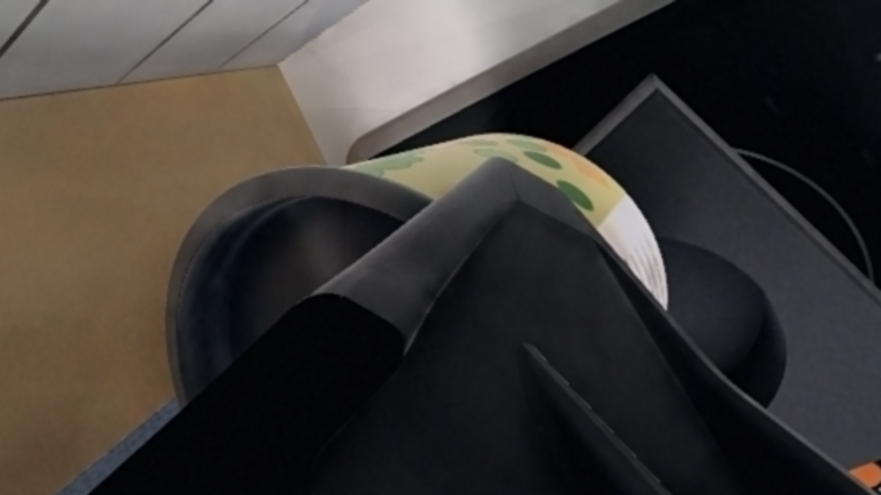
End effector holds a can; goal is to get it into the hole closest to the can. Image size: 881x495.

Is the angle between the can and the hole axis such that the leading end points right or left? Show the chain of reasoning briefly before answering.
Leading end at (494, 291)
10 mm back along its center line: (476, 308)
If it were straight, that would be at (483, 313)
The difference has a component of 7.9 px left
At about 5.22 px/mm, that's 7.9 / 5.22 = 1.5 mm
Its rear end leans asin(1.5 / 10) = 9° that way, so its leading end points right
So: Right
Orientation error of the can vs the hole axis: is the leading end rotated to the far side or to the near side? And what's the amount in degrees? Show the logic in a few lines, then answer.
Leading end at (494, 291)
10 mm back along its center line: (476, 308)
If it were straight, that would be at (483, 313)
The difference has a component of 3.2 px to the near side
At about 4.53 px/mm, that's 3.2 / 4.53 = 0.7 mm
Its rear end leans asin(0.7 / 10) = 4° that way, so its leading end points to the far side
So: 4 degrees to the far side
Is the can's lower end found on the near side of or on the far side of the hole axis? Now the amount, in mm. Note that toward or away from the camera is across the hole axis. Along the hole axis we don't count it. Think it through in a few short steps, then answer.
Leading end at (494, 291), hole at (628, 355)
Gap along the axis ≈ 32.7 mm
Pushed straight in, it lands at (522, 237)
Its miss has a component of 96.1 px to the near side
Scale that way ≈ 3.44 px/mm
Offset = 96.1 / 3.44 = 27.9 mm
So: 27.9 mm to the near side
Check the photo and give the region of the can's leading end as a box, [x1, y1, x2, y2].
[367, 133, 666, 426]
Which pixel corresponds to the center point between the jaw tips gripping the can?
(356, 328)
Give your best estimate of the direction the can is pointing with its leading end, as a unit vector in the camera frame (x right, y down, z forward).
[0.53, -0.32, 0.79]
